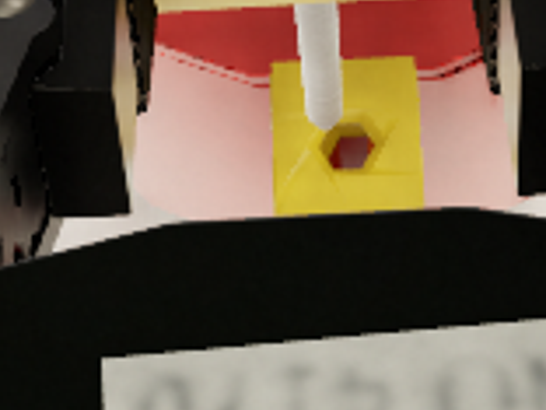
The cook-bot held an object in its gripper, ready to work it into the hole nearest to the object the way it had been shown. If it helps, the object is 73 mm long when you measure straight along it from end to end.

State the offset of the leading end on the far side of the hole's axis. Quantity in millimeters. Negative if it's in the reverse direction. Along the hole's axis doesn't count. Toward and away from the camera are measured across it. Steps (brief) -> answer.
Leading end at [326, 125], hole at [346, 142]
Gap along the axis ≈ 16.7 mm
Pushed straight in, it lands at [328, 170]
Its miss has a component of 26.6 px to the near side
Scale that way ≈ 7.97 px/mm
Offset = 26.6 / 7.97 = 3.3 mm
Answer: -3.3
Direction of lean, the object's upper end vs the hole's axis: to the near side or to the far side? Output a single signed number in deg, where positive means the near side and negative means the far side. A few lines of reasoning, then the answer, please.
Leading end at [326, 125]
30 mm back along its center line: [317, 26]
If it were straight, that would be at [320, 25]
The difference has a component of 0.7 px to the near side
At about 9.55 px/mm, that's 0.7 / 9.55 = 0.1 mm
Its upper end leans asin(0.1 / 30) = 0° that way
Answer: 0
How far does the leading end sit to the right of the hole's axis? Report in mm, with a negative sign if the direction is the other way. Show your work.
Leading end at [326, 125], hole at [346, 142]
Gap along the axis ≈ 16.7 mm
Pushed straight in, it lands at [328, 170]
Its miss has a component of 18.7 px left
Scale that way ≈ 8.34 px/mm
Offset = 18.7 / 8.34 = 2.2 mm
Answer: -2.2
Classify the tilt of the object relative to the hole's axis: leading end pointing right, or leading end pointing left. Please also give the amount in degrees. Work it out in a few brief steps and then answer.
Leading end at [326, 125]
30 mm back along its center line: [317, 26]
If it were straight, that would be at [320, 25]
The difference has a component of 2.5 px left
At about 10.27 px/mm, that's 2.5 / 10.27 = 0.2 mm
Its upper end leans asin(0.2 / 30) = 0° that way
Answer: 0°
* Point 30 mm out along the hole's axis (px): [343, 53]
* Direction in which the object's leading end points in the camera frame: [0.05, 0.37, 0.93]
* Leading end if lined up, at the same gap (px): [344, 95]
